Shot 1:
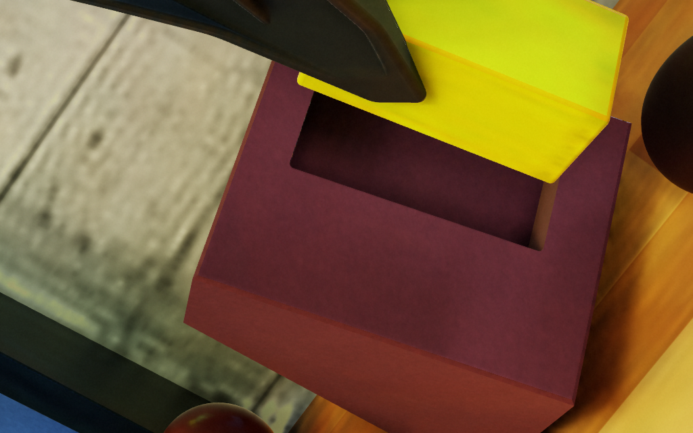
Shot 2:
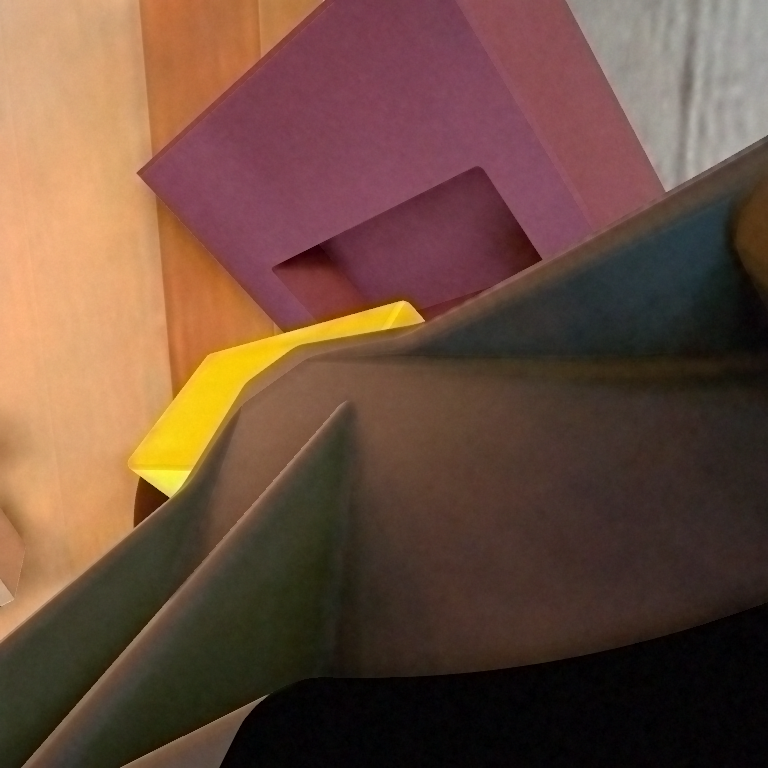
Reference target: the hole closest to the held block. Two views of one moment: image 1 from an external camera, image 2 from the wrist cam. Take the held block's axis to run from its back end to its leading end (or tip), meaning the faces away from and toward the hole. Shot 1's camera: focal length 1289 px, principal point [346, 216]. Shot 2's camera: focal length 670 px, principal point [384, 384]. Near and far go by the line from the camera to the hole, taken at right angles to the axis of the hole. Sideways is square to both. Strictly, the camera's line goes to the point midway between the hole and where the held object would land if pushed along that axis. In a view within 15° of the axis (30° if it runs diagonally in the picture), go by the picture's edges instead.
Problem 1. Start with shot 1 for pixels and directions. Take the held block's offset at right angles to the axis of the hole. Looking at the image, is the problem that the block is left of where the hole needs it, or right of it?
It's left of it.
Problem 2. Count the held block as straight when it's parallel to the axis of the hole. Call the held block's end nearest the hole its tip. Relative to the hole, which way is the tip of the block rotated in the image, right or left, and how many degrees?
Left, 4 degrees
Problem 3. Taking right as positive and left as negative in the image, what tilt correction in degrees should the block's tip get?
4°
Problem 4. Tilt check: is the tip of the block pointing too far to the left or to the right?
left
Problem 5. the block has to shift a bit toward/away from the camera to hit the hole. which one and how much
away, 4 mm
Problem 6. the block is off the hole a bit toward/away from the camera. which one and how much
toward, 4 mm
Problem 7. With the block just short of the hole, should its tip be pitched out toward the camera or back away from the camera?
Back away from the camera
